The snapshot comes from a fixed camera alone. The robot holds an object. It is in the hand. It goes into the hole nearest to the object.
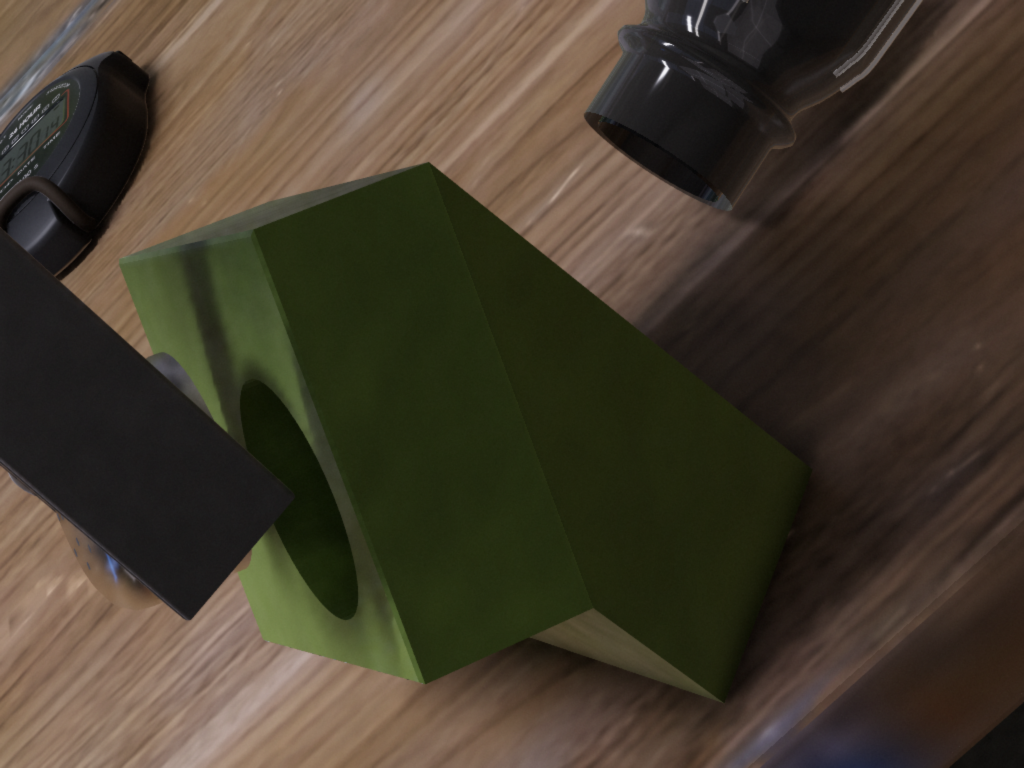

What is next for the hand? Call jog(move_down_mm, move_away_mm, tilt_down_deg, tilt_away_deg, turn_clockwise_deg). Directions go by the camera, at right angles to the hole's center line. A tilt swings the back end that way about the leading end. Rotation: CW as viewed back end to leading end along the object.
jog(10.6, 1.9, 1, 0, 0)

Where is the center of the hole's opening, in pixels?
(297, 499)

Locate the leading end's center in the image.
(201, 461)

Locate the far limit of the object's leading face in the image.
(178, 472)

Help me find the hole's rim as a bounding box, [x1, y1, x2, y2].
[240, 378, 357, 620]

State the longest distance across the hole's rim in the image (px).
260 px

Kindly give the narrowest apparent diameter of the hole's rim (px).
66 px

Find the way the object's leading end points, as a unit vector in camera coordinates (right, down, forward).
[0.87, -0.35, 0.33]

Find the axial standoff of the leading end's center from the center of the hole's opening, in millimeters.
11.4 mm

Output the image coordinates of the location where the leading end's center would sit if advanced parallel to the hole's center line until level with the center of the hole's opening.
(272, 431)

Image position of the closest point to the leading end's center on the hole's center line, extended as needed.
(227, 529)

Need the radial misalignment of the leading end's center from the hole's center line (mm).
10.8 mm
